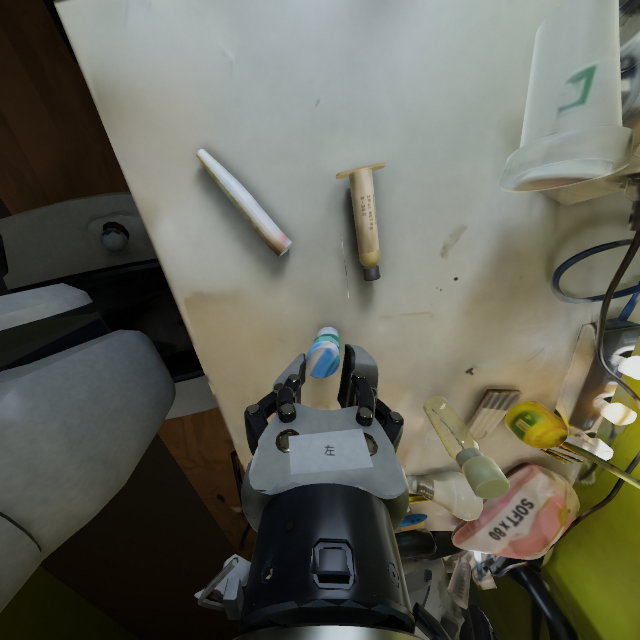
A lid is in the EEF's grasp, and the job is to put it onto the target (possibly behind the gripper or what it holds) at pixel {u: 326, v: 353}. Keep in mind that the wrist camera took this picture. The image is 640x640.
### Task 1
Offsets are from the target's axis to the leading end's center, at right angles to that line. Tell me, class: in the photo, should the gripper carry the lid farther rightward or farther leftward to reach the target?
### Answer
It should carry it farther rightward.
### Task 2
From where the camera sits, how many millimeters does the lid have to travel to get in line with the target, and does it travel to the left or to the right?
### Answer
3.3 mm, to the right
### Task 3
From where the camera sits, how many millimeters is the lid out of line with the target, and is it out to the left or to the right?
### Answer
3.3 mm, to the left
